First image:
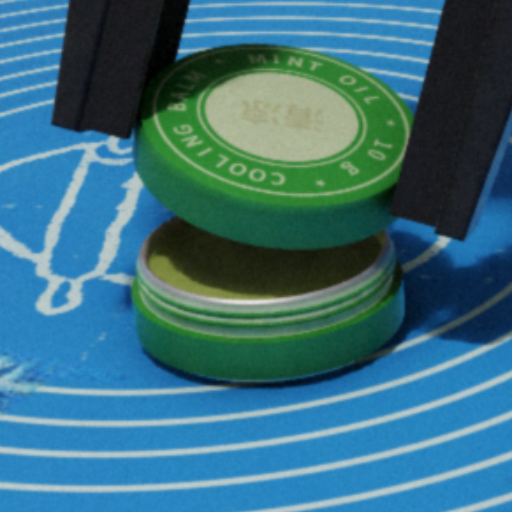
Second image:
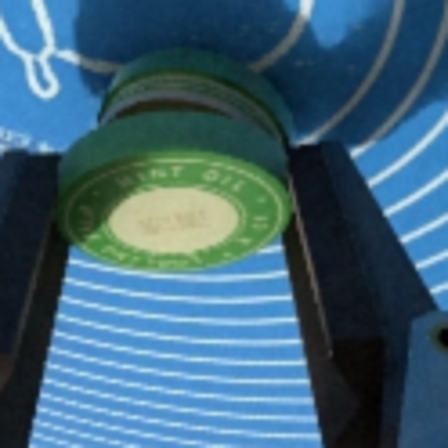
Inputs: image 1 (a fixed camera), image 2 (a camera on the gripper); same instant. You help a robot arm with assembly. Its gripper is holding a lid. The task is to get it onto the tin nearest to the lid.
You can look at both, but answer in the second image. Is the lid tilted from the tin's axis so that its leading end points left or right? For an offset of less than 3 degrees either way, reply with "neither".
Left
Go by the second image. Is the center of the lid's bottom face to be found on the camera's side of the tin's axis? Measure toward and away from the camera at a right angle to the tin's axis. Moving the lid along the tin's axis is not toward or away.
Yes
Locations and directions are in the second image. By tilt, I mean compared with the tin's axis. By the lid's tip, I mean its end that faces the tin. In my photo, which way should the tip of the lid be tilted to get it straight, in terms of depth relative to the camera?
Away from the camera
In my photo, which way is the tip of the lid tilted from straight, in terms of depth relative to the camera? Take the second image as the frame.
Toward the camera
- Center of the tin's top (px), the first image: [264, 244]
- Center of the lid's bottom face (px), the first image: [275, 161]
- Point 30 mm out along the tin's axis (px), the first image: [252, 69]
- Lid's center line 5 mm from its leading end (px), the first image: [279, 136]
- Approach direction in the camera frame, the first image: [0.05, 0.90, 0.43]
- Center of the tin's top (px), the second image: [186, 165]
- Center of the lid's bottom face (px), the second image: [174, 179]
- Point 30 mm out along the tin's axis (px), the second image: [149, 290]
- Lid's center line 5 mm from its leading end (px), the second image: [174, 202]
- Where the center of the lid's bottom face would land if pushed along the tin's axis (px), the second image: [186, 138]
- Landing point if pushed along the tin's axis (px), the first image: [279, 223]
